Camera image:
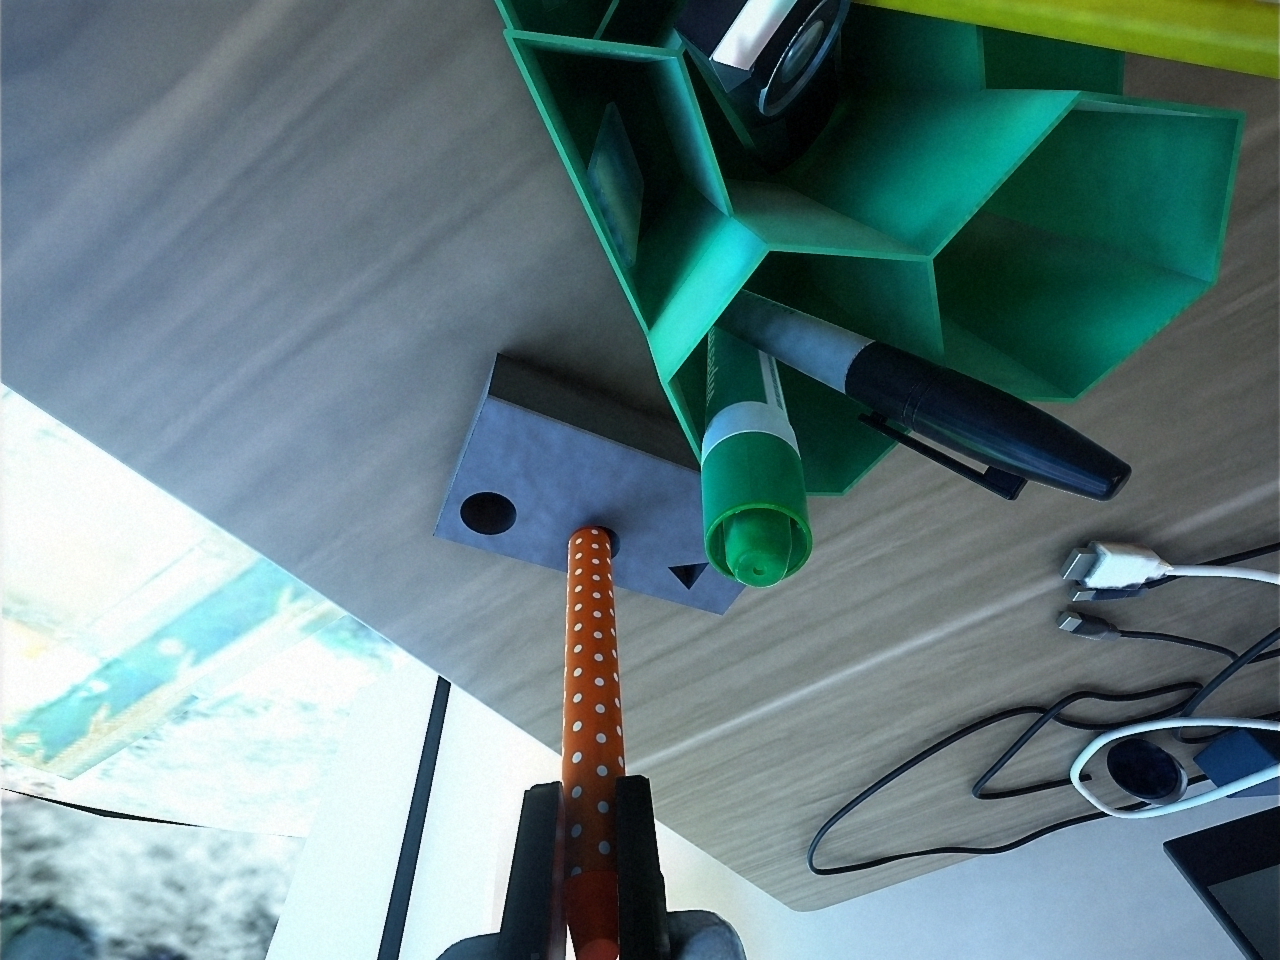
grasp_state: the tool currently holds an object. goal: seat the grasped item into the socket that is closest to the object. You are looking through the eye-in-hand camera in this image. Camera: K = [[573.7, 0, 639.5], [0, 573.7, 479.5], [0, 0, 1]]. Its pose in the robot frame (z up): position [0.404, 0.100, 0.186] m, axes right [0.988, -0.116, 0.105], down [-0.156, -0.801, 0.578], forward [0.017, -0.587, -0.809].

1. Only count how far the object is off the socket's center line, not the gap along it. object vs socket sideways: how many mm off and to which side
1.9 mm, left
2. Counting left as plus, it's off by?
1.9 mm
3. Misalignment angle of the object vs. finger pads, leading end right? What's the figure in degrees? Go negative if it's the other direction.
-1
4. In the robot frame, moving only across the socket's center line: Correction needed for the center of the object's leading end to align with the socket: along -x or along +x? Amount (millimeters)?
1.3 mm +x
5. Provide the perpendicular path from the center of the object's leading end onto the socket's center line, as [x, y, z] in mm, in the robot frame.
[1.3, -5.2, 0.0]
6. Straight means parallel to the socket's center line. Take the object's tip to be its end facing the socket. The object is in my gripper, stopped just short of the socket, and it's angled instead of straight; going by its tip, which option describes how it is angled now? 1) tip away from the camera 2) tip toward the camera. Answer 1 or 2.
1
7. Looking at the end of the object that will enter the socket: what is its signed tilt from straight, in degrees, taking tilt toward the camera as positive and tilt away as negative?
-4°
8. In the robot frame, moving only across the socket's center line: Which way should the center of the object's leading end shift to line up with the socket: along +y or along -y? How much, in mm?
5.2 mm -y
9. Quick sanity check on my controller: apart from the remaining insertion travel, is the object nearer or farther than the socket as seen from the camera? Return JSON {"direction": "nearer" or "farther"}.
{"direction": "nearer"}
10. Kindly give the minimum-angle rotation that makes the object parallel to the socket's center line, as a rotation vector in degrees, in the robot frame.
[4, 1, 0]
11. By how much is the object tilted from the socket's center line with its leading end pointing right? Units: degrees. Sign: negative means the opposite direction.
1
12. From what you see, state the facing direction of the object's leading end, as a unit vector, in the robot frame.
[0.01, -0.06, -1.00]
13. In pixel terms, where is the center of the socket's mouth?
(595, 545)
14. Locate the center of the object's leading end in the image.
(589, 541)
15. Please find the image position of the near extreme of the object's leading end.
(588, 525)
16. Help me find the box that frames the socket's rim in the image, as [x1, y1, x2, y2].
[569, 526, 620, 564]
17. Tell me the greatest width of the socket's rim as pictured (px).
51
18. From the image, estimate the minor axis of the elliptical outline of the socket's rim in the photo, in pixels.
38
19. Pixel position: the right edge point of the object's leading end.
(609, 540)
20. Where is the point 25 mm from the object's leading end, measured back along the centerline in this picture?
(590, 591)
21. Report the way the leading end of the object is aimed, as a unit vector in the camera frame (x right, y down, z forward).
[-0.08, -0.53, 0.85]
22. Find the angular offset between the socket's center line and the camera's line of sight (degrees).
42
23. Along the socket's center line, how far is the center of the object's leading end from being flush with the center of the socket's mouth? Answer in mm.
3.2 mm
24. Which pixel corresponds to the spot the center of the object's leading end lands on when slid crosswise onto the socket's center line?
(595, 551)
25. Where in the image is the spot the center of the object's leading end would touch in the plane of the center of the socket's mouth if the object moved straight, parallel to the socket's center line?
(589, 535)
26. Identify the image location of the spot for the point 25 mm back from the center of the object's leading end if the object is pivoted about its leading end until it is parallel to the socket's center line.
(592, 594)
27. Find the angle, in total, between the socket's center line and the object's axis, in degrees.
4
